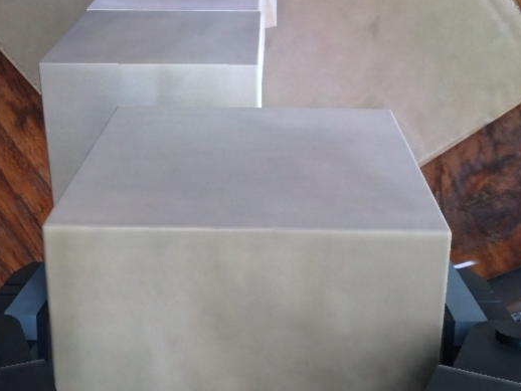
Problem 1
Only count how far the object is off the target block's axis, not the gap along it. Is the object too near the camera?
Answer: Yes
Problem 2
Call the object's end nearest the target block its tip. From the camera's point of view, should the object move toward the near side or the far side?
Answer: Toward the far side.
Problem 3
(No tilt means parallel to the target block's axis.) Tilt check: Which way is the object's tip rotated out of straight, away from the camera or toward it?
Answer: The tip is rotated 4° away from the camera.
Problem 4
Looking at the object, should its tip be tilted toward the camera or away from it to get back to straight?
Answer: toward
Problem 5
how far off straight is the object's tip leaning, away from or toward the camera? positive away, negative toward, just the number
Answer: +4°
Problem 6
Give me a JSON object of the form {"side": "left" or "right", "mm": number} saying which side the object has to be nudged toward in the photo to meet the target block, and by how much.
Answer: {"side": "left", "mm": 28}
